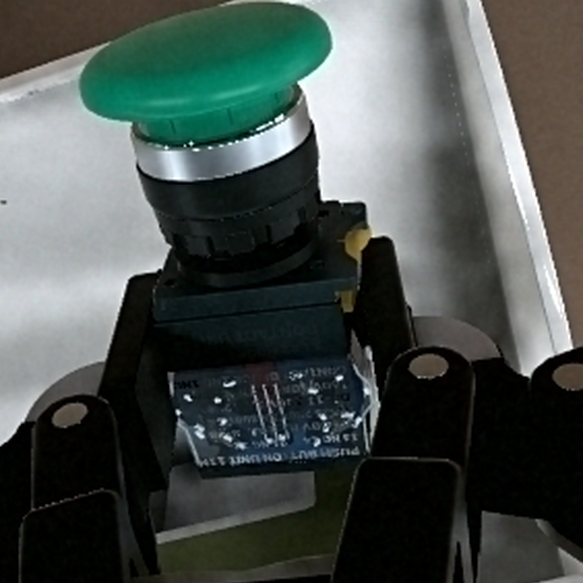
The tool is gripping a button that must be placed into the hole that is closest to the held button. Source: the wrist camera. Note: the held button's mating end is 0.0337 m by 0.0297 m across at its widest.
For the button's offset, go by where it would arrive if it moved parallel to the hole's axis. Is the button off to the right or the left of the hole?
It's off to the right.
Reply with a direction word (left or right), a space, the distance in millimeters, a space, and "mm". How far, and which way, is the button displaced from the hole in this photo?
right 16.9 mm
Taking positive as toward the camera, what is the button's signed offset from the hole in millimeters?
+12.1 mm
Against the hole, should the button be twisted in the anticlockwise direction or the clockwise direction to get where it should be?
anticlockwise
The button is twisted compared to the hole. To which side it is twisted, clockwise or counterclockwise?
Clockwise
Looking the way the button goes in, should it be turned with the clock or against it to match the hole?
Against it
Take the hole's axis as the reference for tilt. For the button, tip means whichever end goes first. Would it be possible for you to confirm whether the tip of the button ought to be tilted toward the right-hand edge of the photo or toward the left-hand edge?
It ought to be tilted toward the right-hand edge.
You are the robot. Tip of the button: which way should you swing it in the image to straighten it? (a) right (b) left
a
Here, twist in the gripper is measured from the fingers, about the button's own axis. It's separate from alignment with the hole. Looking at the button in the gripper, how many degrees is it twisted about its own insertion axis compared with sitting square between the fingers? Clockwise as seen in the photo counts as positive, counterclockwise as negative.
5°
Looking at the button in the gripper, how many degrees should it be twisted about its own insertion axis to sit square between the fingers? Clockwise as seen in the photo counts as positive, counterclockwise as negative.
-5°
